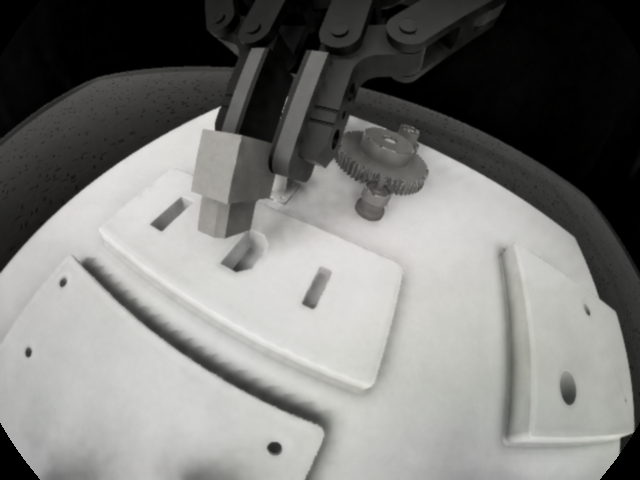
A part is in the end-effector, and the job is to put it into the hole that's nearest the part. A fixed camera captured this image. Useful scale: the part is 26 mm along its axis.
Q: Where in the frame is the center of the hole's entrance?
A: (247, 250)
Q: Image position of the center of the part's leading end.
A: (227, 229)
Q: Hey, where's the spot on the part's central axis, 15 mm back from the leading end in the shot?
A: (236, 177)
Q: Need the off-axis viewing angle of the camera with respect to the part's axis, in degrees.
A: 71
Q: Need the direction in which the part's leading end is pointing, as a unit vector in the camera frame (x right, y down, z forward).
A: [-0.26, 0.92, 0.29]
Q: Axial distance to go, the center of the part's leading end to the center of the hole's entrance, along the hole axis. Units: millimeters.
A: 16.7 mm
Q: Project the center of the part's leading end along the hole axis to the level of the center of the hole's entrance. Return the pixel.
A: (231, 263)
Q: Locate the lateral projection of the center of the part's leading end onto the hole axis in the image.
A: (246, 215)
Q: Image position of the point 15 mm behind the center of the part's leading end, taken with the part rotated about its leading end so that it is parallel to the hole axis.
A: (223, 187)
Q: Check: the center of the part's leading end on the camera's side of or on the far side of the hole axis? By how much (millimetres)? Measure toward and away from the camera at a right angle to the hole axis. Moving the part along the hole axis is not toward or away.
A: 4.9 mm to the camera's side
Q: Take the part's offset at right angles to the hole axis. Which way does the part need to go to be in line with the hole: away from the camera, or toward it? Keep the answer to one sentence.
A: It needs to go away from the camera.
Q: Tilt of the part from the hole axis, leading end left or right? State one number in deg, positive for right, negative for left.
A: -13
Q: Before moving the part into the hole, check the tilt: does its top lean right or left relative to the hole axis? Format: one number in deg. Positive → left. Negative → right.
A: -13
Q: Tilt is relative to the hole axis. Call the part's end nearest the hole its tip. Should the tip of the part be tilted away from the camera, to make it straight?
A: Yes
